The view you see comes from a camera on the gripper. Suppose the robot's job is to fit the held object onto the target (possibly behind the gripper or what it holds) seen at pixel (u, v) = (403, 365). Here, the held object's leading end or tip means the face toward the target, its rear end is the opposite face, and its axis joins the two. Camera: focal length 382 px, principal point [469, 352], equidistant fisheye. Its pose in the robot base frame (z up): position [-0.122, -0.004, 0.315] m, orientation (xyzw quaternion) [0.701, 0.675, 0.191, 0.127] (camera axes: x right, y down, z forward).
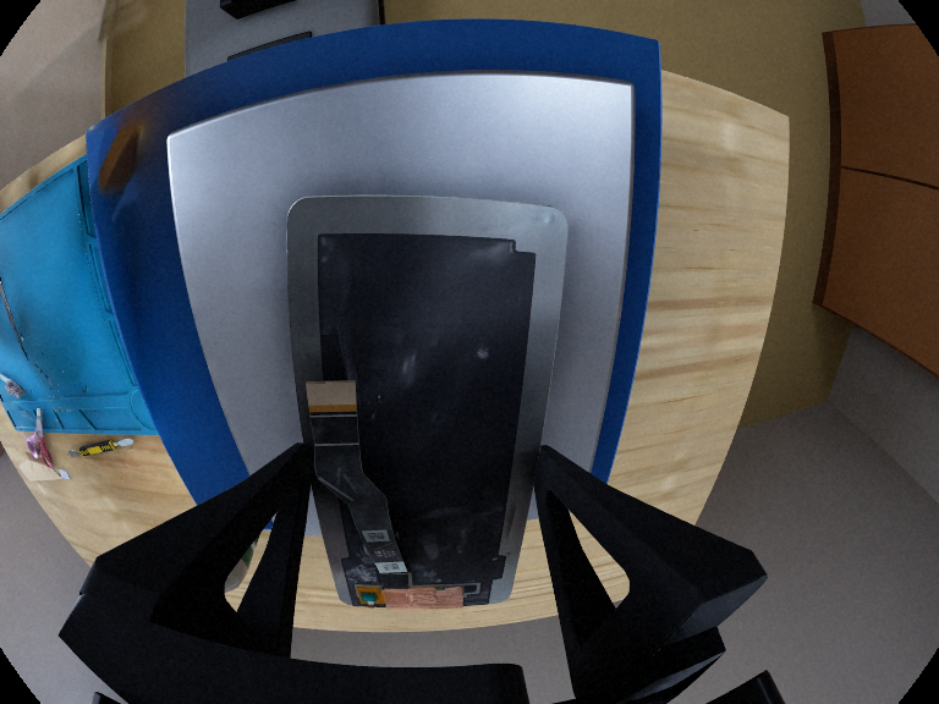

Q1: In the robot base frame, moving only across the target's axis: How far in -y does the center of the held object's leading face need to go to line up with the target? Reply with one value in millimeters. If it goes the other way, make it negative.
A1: 5
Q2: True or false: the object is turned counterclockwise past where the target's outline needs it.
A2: False
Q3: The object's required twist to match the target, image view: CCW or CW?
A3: CCW
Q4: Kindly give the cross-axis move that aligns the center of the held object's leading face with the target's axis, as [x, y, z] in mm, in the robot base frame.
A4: [-23.3, -5.1, 0.0]
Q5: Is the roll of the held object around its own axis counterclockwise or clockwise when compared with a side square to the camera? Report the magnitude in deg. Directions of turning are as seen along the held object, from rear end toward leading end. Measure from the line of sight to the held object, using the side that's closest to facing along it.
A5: clockwise, 1 deg
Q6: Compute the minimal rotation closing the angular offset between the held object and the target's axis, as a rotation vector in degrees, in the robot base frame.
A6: [2, 7, 0]
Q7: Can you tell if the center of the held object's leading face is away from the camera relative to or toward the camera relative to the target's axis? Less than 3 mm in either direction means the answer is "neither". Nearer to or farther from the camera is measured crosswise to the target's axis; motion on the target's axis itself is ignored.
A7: away
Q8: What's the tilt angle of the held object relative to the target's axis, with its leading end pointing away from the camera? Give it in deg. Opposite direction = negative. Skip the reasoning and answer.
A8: 7
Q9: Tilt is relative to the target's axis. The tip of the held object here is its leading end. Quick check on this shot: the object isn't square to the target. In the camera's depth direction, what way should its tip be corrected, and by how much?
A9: Toward the camera, 7°
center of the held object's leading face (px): [423, 465]
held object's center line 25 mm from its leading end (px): [425, 519]
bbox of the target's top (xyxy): [162, 83, 636, 535]
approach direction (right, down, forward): [-0.10, -0.44, 0.89]
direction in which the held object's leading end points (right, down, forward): [-0.12, -0.32, 0.94]
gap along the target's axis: 24 mm
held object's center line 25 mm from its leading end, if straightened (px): [423, 527]
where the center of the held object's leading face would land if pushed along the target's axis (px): [423, 420]
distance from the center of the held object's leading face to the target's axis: 24 mm
